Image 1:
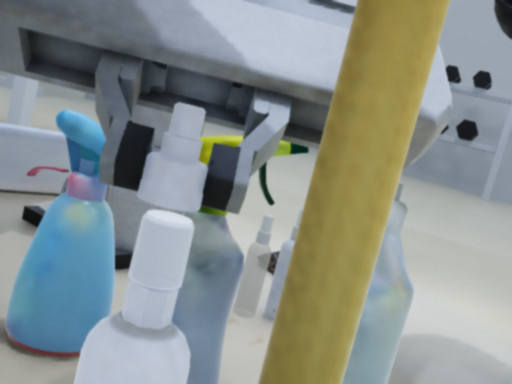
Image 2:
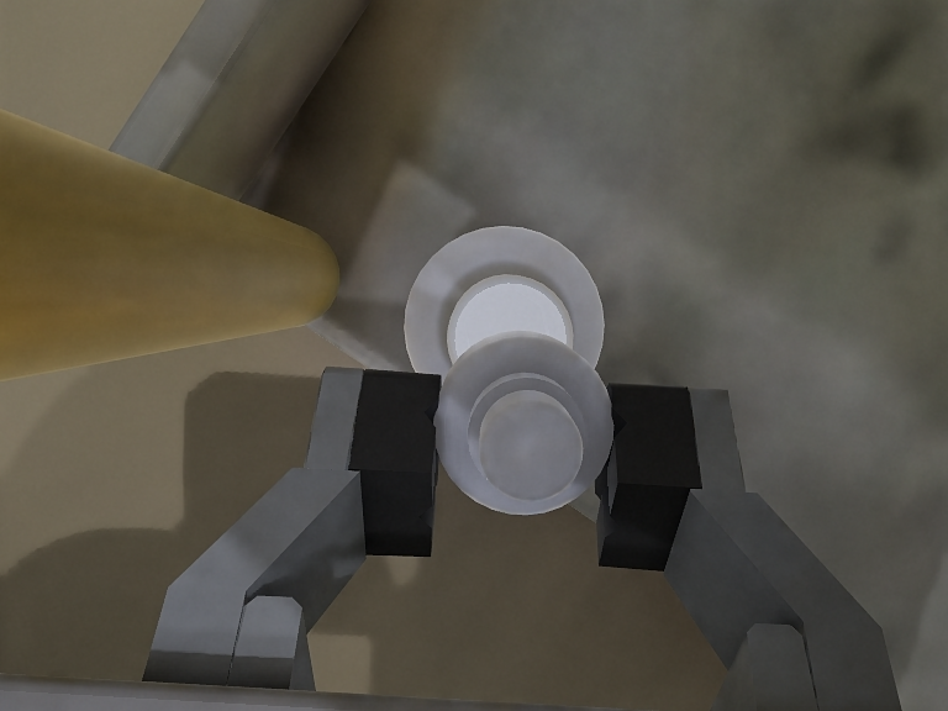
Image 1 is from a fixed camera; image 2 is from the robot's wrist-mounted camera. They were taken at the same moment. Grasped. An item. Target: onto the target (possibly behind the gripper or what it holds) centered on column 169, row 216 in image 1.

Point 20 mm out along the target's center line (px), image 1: [183, 157]
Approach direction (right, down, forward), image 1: [-0.25, 0.96, 0.14]
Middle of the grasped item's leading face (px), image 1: [168, 202]
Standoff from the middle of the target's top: 2.7 mm
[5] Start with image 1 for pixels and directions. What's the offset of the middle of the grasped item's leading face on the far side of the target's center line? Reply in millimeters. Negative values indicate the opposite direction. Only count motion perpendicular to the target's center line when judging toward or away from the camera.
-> 9.6
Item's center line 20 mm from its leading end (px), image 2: [525, 432]
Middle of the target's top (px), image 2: [510, 339]
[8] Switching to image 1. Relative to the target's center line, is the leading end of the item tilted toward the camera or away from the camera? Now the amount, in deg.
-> 0 deg
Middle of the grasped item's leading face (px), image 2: [519, 411]
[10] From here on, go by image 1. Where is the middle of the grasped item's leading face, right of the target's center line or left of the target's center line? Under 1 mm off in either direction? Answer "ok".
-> Left
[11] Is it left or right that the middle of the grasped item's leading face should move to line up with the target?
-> Right
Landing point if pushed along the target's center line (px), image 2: [518, 409]
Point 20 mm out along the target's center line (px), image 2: [514, 347]
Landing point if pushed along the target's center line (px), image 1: [167, 209]
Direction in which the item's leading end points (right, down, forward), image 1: [-0.24, 0.96, 0.14]
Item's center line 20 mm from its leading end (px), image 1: [181, 145]
